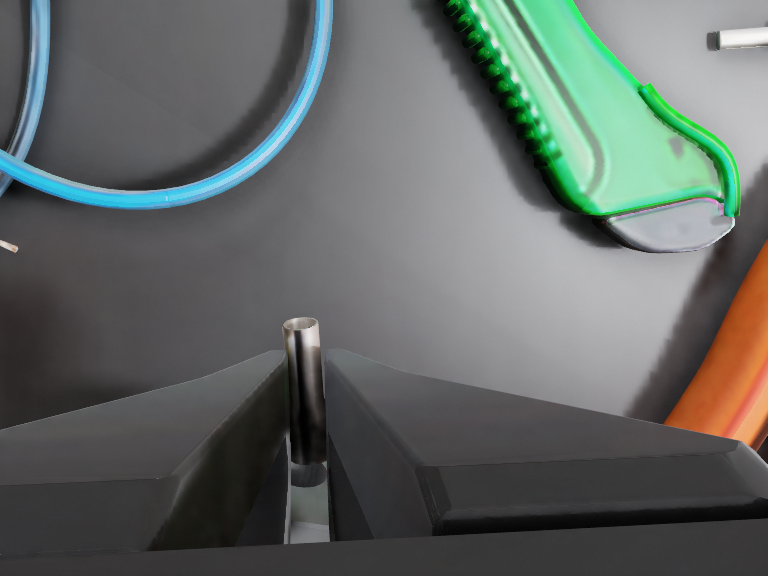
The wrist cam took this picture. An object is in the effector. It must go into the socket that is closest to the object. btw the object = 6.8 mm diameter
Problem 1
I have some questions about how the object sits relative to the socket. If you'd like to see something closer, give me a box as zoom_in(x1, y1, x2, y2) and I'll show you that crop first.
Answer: zoom_in(50, 200, 420, 570)
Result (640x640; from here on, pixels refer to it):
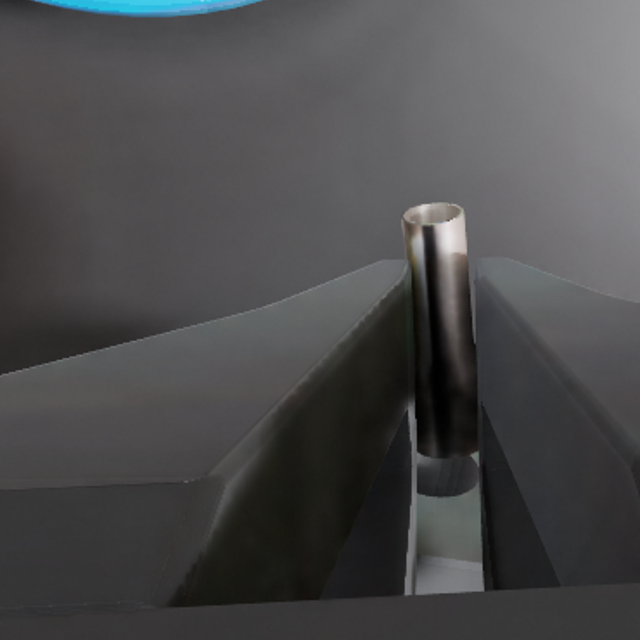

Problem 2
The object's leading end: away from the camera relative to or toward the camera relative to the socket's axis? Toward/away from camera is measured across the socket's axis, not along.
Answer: Toward

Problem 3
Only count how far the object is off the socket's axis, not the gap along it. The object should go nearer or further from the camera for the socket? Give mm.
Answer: Further, 6.4 mm.

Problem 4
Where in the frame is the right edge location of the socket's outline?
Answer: (480, 477)

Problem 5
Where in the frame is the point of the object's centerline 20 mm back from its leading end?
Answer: (433, 221)

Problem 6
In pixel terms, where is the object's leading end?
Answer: (451, 437)

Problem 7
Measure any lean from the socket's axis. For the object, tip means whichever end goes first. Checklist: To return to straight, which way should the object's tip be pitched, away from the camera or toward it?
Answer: The tip should be pitched 2° away from the camera.

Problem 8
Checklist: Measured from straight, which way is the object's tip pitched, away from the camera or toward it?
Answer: The tip is pitched 2° toward the camera.

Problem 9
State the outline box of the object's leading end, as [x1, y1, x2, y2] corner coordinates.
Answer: [411, 417, 491, 458]

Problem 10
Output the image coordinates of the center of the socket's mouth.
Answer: (432, 467)

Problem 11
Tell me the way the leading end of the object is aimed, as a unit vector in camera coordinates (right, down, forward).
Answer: [0.04, 0.95, 0.32]

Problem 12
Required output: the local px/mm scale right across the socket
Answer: 10.8

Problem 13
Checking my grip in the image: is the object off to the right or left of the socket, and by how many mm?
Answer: Right, 1.1 mm

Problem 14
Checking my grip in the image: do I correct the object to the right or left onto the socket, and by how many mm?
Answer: Left, 1.1 mm

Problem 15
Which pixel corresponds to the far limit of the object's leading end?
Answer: (455, 417)

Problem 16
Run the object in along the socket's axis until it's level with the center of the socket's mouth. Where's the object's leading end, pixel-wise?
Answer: (434, 510)

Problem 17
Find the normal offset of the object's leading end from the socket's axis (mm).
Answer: 6.4 mm
